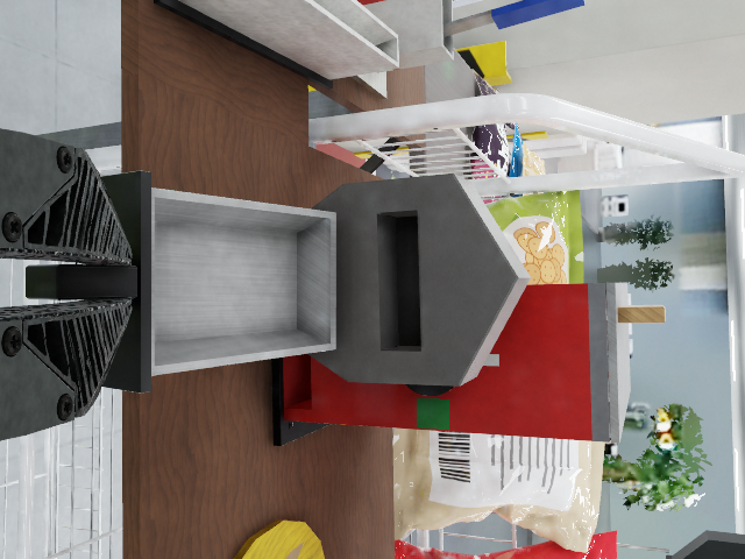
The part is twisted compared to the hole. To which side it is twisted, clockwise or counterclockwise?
Clockwise
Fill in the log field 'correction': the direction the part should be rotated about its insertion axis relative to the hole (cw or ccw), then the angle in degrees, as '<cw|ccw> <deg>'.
ccw 2
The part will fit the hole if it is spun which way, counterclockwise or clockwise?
counterclockwise
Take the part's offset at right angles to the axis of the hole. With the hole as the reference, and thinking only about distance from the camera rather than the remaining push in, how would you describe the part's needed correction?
Closer to the camera
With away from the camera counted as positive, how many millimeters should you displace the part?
-32 mm
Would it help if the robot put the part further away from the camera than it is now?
No
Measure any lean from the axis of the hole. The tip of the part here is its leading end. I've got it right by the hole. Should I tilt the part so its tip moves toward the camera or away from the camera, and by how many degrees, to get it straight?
Tip away from the camera, 12°
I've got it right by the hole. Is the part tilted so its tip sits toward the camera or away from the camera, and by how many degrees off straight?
Tip toward the camera, 12°
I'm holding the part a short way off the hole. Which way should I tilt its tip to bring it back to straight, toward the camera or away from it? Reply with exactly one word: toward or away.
away
